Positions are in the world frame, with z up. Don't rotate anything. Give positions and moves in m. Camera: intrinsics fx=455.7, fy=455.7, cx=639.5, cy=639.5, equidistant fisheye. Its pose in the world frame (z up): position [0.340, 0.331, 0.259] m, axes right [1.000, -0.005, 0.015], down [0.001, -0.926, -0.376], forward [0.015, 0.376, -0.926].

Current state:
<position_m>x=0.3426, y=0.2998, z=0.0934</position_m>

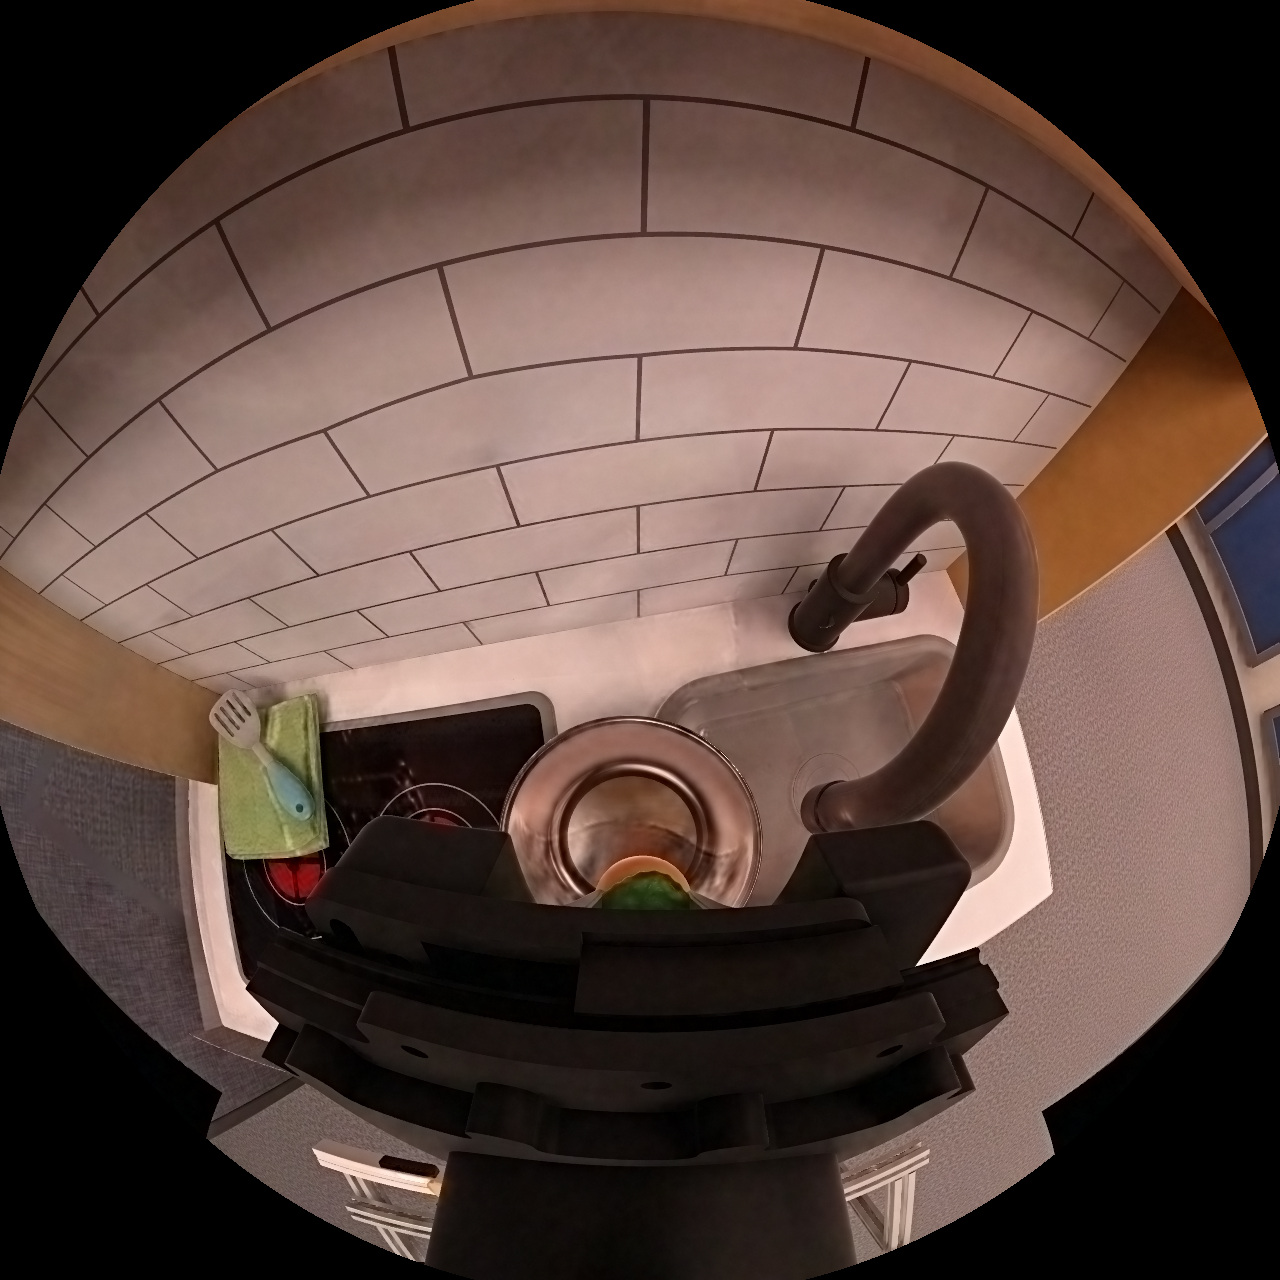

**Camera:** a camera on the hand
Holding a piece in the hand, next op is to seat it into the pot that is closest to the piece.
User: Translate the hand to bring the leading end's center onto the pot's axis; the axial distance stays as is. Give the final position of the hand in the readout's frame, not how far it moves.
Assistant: x=0.3371, y=0.3220, z=0.0934
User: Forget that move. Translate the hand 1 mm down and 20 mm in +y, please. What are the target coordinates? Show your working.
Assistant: Now at x=0.3426, y=0.2998, z=0.0934
Move by x=0.0000, y=0.0200, z=-0.0010
x: 0.3426 + 0.0000 = 0.3426
y: 0.2998 + 0.0200 = 0.3198
z: 0.0934 - 0.0010 = 0.0924
So: x=0.3426, y=0.3198, z=0.0924
